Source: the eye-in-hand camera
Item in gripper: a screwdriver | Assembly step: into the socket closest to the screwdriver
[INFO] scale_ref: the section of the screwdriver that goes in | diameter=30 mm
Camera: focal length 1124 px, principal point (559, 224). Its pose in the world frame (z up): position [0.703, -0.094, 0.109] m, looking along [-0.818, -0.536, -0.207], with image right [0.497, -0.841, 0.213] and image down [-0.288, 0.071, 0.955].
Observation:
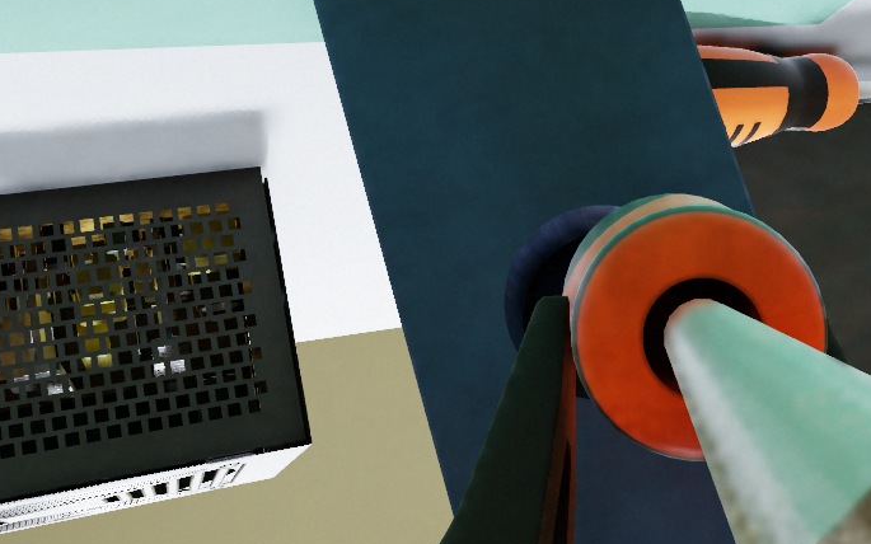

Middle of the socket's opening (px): (601, 300)
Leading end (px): (663, 293)
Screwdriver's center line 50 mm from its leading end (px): (672, 304)
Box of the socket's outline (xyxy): [504, 206, 698, 399]
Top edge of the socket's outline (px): (600, 205)
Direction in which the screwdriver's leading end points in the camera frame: [0.07, 0.03, 1.00]

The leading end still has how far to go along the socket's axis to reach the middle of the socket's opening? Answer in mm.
Hard to tell when looking along the axis: roughly 0 to 20 mm. A side view would settle it.
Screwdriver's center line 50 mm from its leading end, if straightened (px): (662, 245)
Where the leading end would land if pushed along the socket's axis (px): (663, 295)

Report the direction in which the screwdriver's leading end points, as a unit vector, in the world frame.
[-0.79, -0.59, -0.16]

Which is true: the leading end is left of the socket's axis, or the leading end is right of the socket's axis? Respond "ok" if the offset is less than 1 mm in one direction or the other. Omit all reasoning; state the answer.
Right

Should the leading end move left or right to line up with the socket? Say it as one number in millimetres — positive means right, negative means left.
-11.4

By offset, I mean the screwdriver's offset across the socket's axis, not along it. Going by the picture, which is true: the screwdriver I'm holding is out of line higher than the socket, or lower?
higher

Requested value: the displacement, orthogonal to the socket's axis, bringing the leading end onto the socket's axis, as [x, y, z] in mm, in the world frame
[-6.6, 9.1, -1.6]

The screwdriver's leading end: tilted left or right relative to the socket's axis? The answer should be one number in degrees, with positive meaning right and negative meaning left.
-1

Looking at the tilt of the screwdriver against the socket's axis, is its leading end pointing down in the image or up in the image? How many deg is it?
Up, 9 degrees

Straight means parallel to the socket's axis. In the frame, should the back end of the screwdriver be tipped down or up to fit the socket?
up
